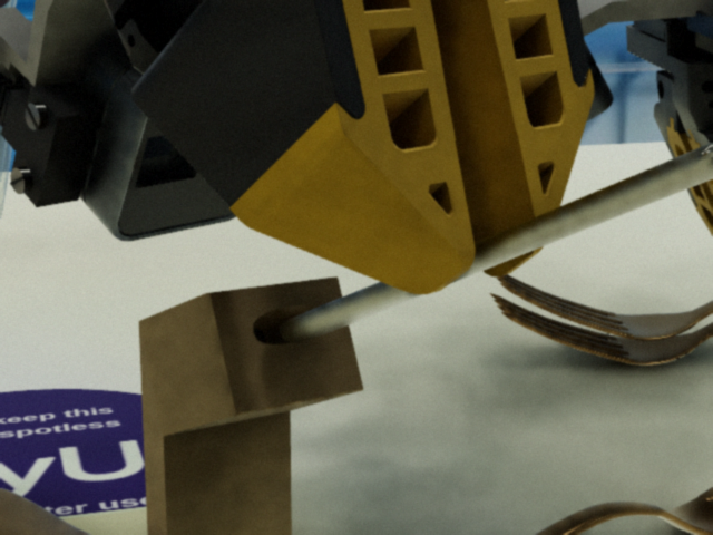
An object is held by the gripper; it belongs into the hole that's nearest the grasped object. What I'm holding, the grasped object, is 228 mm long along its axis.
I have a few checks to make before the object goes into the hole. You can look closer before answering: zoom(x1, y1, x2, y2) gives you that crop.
zoom(210, 220, 440, 450)
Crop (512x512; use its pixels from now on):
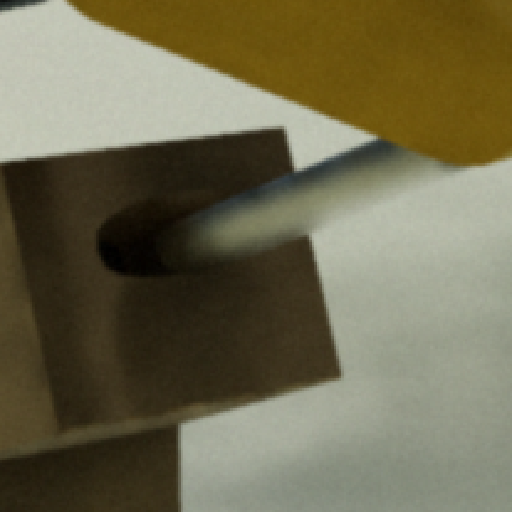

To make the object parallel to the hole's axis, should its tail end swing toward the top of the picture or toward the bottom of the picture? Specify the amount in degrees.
2° down

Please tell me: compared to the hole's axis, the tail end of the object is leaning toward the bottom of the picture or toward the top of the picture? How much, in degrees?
2° up

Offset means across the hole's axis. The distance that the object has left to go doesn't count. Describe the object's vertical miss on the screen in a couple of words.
Too far down

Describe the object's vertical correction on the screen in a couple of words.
Move it up
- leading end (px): [190, 249]
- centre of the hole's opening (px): [180, 232]
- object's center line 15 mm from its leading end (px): [286, 209]
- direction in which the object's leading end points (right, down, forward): [-0.61, 0.27, 0.74]
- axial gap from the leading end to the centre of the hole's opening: 1.0 mm
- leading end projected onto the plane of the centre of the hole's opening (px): [184, 251]
